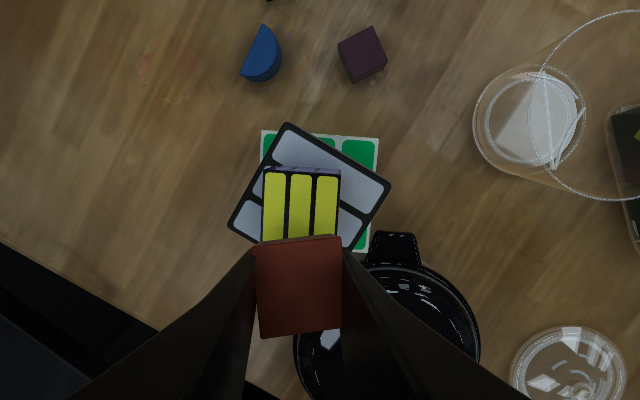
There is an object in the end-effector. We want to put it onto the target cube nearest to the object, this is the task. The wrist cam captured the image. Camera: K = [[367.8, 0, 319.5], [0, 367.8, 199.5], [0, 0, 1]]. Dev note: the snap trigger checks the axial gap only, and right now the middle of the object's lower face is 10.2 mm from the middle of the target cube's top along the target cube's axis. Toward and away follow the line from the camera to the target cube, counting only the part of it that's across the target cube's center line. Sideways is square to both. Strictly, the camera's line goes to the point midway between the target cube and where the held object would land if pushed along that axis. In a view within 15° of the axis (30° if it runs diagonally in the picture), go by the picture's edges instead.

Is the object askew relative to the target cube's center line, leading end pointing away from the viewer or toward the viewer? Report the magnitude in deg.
14° away
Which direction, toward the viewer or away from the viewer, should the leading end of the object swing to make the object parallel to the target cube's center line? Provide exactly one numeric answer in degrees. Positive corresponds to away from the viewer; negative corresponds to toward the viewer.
-14
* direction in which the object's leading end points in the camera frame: [-0.08, 0.06, 1.00]
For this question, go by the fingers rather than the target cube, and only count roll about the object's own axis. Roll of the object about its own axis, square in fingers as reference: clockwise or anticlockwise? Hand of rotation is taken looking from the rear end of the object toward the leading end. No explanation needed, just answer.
anticlockwise
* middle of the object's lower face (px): [299, 274]
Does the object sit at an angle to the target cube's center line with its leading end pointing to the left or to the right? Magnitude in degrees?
3° left
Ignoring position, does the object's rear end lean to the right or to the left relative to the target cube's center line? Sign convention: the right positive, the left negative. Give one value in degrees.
3
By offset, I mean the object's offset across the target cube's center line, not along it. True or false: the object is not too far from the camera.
False
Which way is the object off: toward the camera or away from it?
Away from the camera, 19 mm.
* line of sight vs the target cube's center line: 12°
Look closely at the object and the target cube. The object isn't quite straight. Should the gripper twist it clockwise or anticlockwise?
clockwise
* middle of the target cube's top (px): [299, 210]
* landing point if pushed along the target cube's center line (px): [302, 264]
